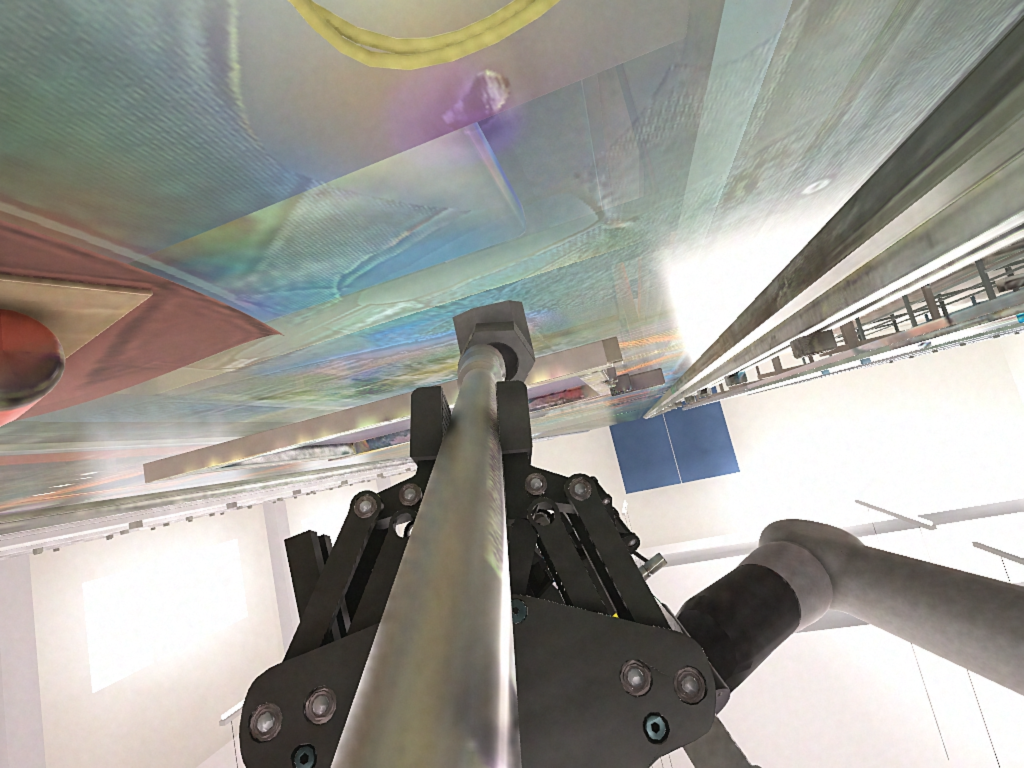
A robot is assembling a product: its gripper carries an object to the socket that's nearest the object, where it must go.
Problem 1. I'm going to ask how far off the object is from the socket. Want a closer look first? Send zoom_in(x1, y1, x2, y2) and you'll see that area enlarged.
zoom_in(400, 290, 570, 460)
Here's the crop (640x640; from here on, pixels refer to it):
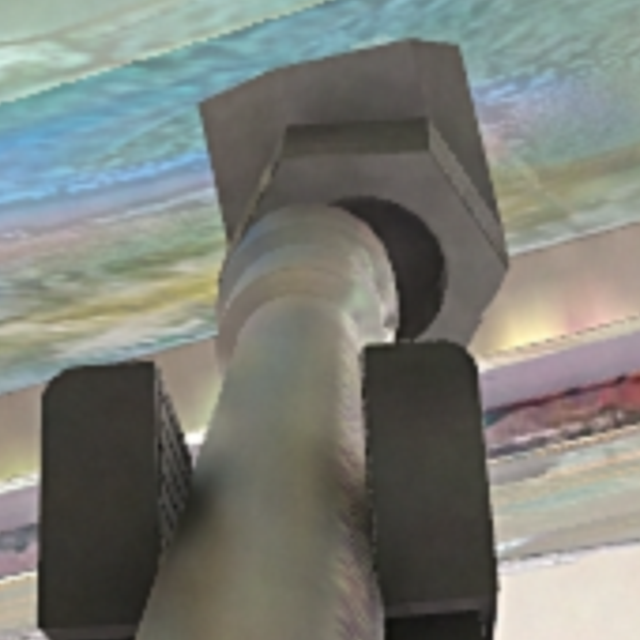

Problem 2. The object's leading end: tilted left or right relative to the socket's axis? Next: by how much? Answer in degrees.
1 deg left

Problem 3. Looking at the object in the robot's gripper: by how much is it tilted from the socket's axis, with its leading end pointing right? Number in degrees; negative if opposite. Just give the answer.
-1

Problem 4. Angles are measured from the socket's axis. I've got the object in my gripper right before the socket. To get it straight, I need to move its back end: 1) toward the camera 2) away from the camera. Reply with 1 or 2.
2

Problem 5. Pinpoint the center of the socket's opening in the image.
(363, 278)

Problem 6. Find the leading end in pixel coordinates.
(310, 283)

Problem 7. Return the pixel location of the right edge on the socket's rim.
(447, 287)

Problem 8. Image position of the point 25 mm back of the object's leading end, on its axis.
(307, 311)

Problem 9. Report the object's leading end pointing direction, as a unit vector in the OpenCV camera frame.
[-0.04, -0.19, 0.98]

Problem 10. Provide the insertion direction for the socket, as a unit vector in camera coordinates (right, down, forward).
[-0.01, -0.35, 0.93]

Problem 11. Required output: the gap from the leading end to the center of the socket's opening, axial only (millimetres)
5.5

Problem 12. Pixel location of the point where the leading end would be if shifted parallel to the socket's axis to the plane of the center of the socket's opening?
(312, 271)

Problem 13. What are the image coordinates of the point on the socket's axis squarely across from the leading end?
(362, 290)
